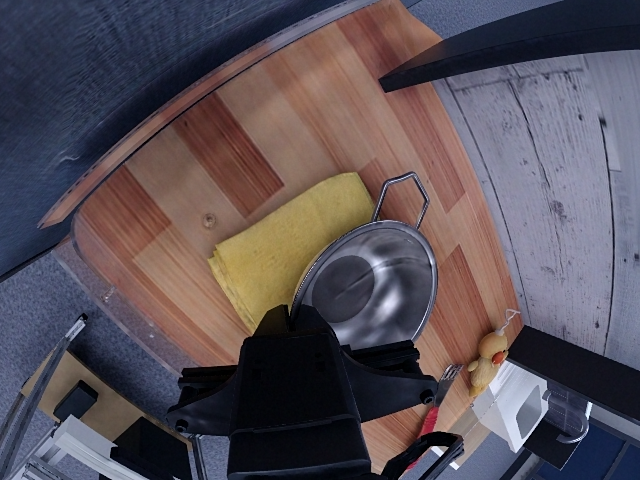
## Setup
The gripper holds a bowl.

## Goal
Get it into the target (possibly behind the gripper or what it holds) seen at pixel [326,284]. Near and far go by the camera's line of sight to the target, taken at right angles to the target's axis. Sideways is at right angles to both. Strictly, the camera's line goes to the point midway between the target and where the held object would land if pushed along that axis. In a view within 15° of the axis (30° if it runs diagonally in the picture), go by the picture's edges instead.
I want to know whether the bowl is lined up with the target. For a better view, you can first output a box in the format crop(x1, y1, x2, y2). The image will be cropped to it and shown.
crop(110, 100, 450, 440)
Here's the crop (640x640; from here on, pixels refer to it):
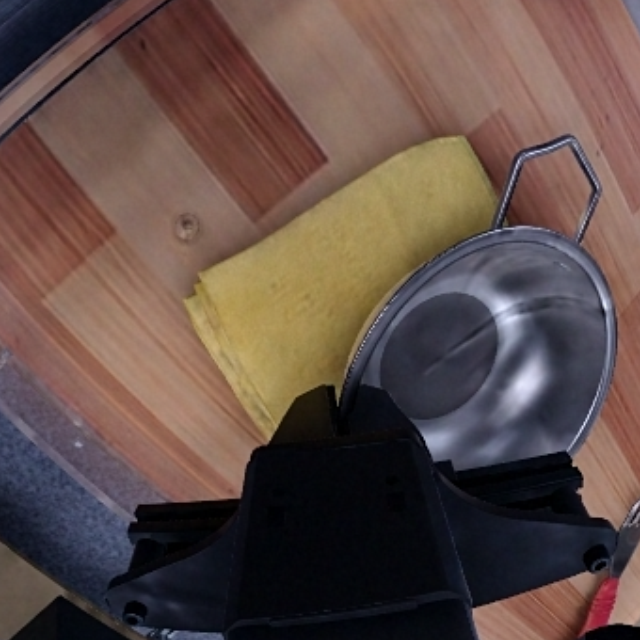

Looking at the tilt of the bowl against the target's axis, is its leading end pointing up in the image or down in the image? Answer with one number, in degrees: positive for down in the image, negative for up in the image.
-4

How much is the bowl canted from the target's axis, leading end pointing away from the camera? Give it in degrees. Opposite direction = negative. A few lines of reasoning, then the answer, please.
If it were straight, the bowl would be seen about 35° from end-on
It's seen about 41° from end-on
Its back end leans 41 - 35 = 6° farther from the camera, so its leading end points closer to the camera
So: -6

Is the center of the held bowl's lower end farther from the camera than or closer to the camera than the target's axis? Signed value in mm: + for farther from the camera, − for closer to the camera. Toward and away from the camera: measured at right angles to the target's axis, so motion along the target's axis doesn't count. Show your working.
Leading end at (440, 357), target at (406, 347)
Gap along the axis ≈ 5.5 mm
Pushed straight in, it lands at (432, 352)
Its miss has a component of 24.5 px farther from the camera
Scale that way ≈ 2.58 px/mm
Offset = 24.5 / 2.58 = 9.5 mm
So: 9.5
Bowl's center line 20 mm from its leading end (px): (475, 384)
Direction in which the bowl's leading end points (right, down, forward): [-0.46, -0.27, 0.84]
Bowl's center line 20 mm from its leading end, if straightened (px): (473, 378)
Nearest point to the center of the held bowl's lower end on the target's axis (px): (414, 352)
